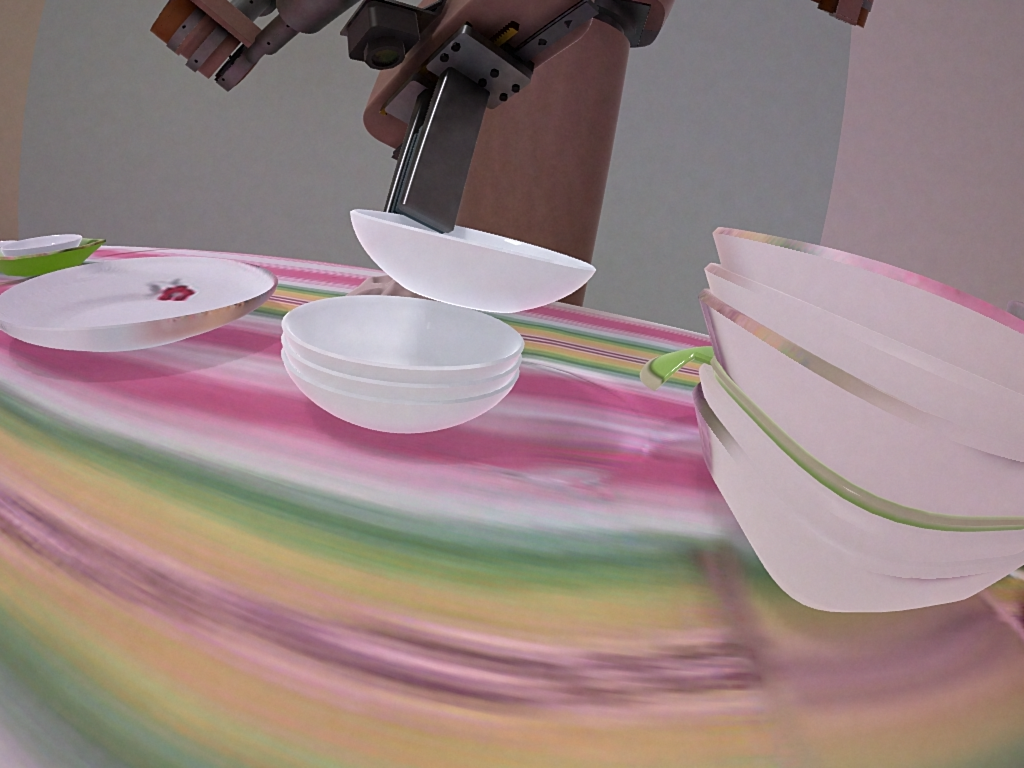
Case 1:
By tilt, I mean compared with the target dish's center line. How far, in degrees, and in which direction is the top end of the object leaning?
5° to the right

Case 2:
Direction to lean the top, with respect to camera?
Toward the camera.

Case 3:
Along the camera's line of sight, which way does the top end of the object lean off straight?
Away from the camera

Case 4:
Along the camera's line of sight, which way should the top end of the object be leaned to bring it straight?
Toward the camera

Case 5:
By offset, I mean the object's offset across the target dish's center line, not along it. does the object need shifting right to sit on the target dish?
no

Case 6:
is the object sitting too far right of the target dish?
yes
